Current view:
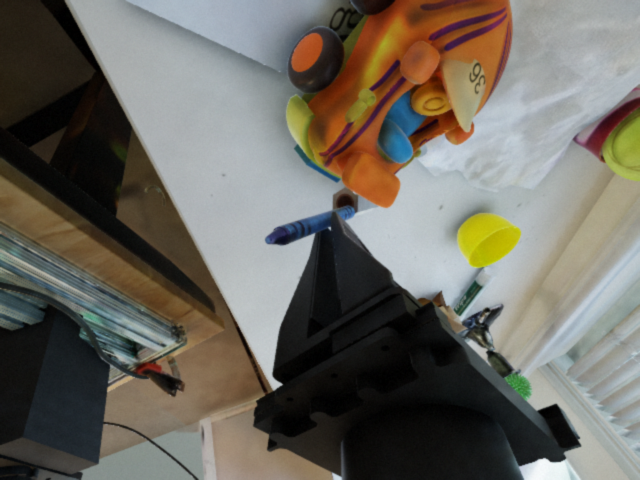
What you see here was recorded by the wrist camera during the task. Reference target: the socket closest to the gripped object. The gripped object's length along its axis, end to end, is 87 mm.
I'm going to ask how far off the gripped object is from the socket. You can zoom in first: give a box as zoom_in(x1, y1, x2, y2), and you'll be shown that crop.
zoom_in(300, 160, 400, 260)
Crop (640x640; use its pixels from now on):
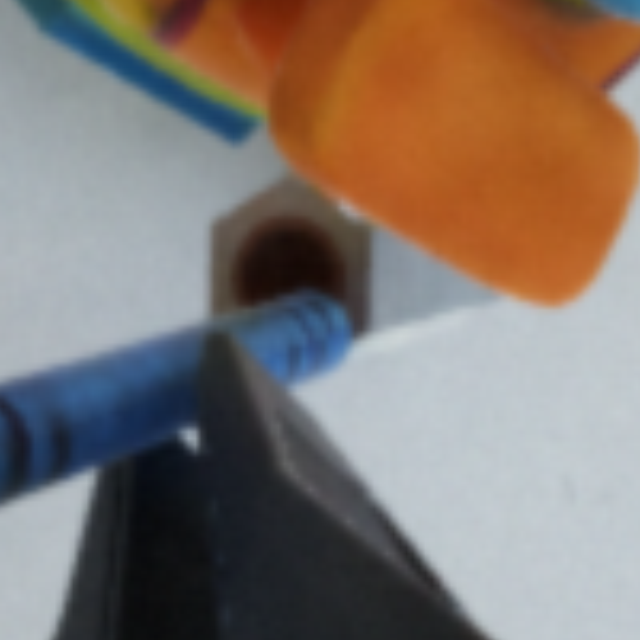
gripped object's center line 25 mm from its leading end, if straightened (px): (199, 364)
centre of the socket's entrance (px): (287, 277)
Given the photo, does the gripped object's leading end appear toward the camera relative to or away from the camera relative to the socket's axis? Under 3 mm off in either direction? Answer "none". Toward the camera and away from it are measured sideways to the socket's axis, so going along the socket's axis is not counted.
none
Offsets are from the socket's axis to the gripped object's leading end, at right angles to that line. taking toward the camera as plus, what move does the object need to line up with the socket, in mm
-2.0 mm
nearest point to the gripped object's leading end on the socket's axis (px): (279, 279)
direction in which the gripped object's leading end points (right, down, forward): [0.45, -0.20, 0.87]
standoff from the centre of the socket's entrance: 2.1 mm
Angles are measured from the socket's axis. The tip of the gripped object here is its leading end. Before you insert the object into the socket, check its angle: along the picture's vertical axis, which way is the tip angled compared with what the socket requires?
Up
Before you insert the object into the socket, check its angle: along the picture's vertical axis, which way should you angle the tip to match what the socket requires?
Down
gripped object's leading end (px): (311, 334)
